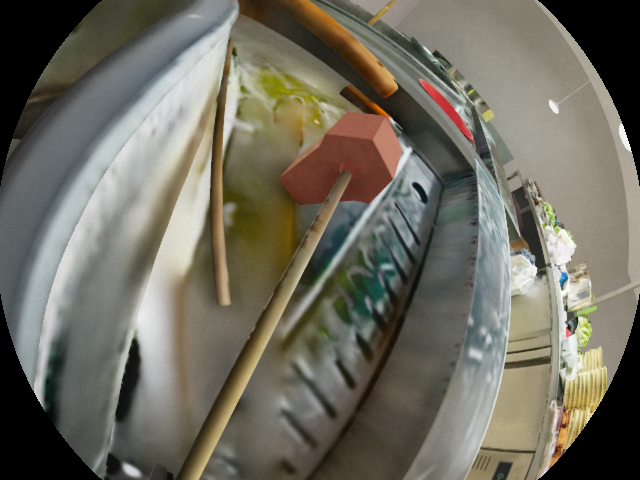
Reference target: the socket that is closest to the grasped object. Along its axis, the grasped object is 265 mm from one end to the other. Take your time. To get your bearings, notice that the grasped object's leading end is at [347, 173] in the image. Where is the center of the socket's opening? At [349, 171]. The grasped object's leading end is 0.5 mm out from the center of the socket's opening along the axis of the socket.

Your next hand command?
It's lined up and straight, so guide it straight in.
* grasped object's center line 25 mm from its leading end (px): [326, 211]
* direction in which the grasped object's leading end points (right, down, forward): [0.38, -0.75, 0.54]
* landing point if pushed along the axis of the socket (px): [347, 173]
